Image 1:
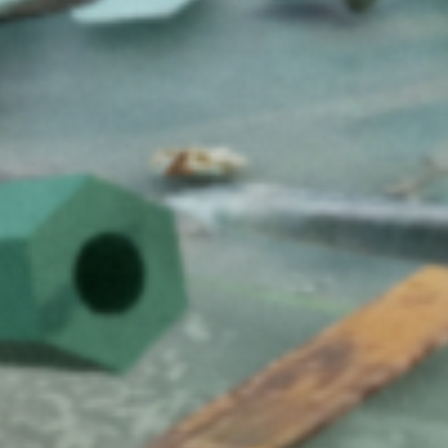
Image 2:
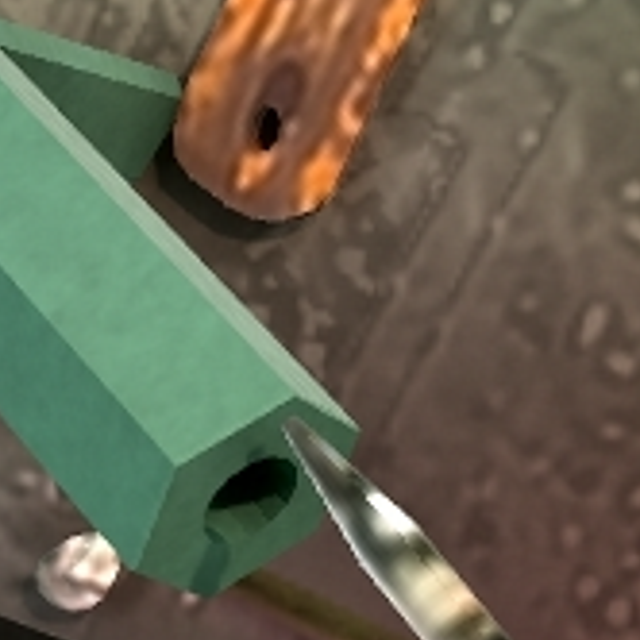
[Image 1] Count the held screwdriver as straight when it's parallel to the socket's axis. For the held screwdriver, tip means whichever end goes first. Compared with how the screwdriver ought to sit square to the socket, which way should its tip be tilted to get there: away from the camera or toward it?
Toward it

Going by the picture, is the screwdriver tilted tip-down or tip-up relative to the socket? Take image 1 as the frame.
tip-up

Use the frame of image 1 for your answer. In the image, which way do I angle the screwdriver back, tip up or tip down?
Tip down

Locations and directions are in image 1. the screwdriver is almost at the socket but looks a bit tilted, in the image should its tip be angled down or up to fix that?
its tip should be angled down.

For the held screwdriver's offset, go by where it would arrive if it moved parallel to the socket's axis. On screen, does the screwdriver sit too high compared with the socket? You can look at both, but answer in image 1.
Yes

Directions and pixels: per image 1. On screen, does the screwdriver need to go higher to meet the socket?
No

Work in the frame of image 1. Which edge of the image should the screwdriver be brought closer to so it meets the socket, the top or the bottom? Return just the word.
bottom

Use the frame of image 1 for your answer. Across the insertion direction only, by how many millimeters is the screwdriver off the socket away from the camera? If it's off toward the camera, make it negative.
+7.3 mm
